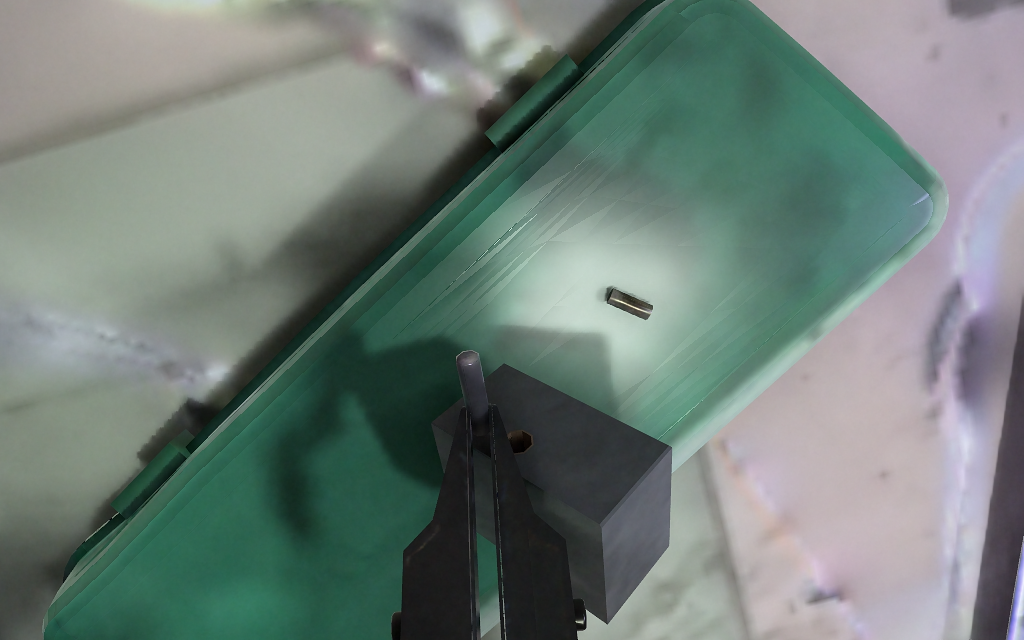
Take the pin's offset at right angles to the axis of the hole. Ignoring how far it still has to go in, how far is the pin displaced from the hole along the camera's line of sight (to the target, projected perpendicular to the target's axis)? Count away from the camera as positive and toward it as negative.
+2 mm
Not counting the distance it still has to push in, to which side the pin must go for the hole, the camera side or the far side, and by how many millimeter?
To the camera side, 2 mm.
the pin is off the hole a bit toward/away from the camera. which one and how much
away, 2 mm
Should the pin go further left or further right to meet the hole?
right
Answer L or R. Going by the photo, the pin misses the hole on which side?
L
